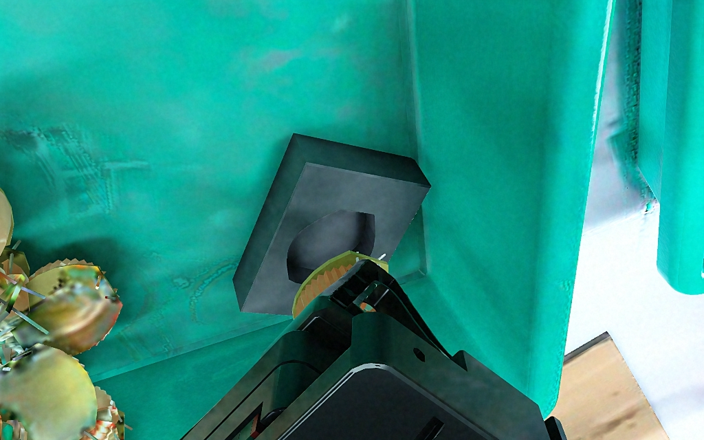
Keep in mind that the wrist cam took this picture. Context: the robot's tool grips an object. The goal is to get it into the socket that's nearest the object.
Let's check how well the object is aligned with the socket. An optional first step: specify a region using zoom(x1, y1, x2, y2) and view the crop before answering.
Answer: zoom(170, 150, 420, 400)
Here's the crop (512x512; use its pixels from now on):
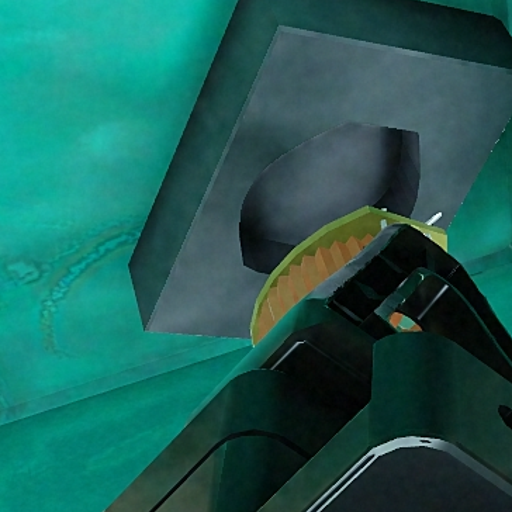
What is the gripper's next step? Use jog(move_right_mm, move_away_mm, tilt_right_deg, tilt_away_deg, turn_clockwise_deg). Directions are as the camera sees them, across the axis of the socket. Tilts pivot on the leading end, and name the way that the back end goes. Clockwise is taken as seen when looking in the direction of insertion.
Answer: jog(2.5, 5.2, 0, 0, 0)
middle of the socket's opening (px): [330, 206]
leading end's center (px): [347, 288]
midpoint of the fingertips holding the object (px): [347, 328]
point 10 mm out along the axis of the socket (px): [347, 246]
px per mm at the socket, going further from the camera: 4.2
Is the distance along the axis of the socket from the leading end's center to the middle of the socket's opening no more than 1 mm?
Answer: no
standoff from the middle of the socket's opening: 23.0 mm
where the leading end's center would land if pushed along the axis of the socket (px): [308, 191]
